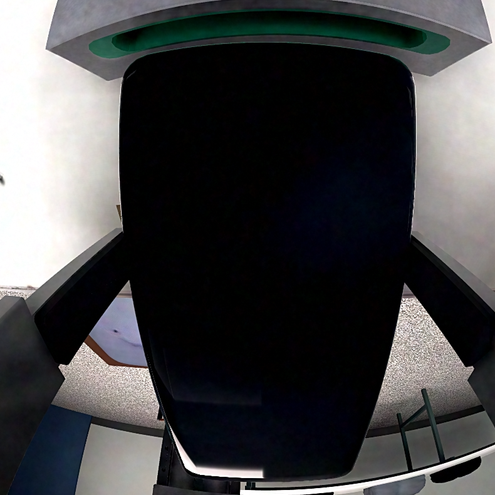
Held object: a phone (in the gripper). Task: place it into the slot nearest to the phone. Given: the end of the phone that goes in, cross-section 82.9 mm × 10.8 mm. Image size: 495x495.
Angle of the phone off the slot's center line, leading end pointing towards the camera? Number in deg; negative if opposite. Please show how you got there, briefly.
Leading end at [268, 44]
50 mm back along its center line: [266, 221]
If it were straight, that would be at [270, 221]
The difference has a component of 0.5 px farther from the camera
At about 0.47 px/mm, that's 0.5 / 0.47 = 1.1 mm
Its tail end leans asin(1.1 / 50) = 1° that way, so its leading end points closer to the camera
Final answer: 1
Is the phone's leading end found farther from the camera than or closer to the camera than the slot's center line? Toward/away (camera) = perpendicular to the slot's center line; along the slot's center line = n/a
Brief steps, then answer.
Leading end at [268, 44], slot at [268, 22]
Gap along the axis ≈ 2.8 mm
Pushed straight in, it lands at [268, 36]
Its miss has a component of 13.8 px farther from the camera
Scale that way ≈ 1.8 px/mm
Offset = 13.8 / 1.8 = 7.7 mm
Final answer: Farther
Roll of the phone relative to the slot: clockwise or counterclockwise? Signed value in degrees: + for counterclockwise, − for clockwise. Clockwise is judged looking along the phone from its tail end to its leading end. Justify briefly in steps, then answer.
Across its leading end, its midline runs from [139, 58] to [397, 59]
Matched to the slot, that would run from [140, 58] to [397, 59]
So it's rolled about 1° clockwise
Final answer: -1
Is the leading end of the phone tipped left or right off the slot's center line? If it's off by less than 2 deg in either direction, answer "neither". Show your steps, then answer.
Leading end at [268, 44]
50 mm back along its center line: [266, 221]
If it were straight, that would be at [270, 221]
The difference has a component of 3.4 px left
At about 3.77 px/mm, that's 3.4 / 3.77 = 0.9 mm
Its tail end leans asin(0.9 / 50) = 1° that way, so its leading end points right
Final answer: neither
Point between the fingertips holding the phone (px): [266, 247]
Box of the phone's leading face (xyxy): [133, 53, 403, 64]
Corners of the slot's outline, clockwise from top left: [104, 38], [433, 34], [414, 50], [124, 54]
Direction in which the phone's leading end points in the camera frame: [0.01, -0.95, -0.31]
